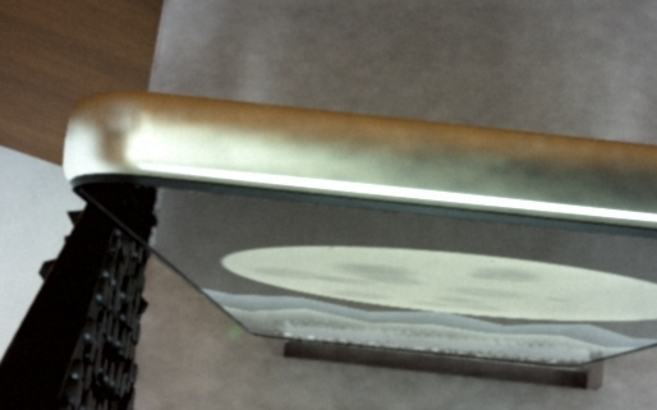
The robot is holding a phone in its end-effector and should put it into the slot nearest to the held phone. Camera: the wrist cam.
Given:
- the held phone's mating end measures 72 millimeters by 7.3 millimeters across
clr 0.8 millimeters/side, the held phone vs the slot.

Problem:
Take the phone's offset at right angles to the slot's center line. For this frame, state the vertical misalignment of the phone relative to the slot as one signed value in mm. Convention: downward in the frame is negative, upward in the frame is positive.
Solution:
+3.1 mm
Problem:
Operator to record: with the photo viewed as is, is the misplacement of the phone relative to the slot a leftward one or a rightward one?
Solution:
Leftward
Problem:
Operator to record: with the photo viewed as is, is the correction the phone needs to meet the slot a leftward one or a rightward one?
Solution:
Rightward
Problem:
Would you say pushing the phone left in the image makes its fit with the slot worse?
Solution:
Yes
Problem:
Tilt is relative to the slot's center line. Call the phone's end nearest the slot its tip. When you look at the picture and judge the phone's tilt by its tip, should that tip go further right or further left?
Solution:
The tip should go further right.
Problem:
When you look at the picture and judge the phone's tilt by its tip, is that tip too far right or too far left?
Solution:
The tip is too far left.
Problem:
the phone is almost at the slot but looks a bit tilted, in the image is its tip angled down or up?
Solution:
its tip is angled up.
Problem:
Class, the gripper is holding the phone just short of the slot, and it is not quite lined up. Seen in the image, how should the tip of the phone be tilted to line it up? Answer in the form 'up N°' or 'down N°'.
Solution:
down 8°
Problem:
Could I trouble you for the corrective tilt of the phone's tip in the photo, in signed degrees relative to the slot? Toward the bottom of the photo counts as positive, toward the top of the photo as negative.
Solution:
+8°
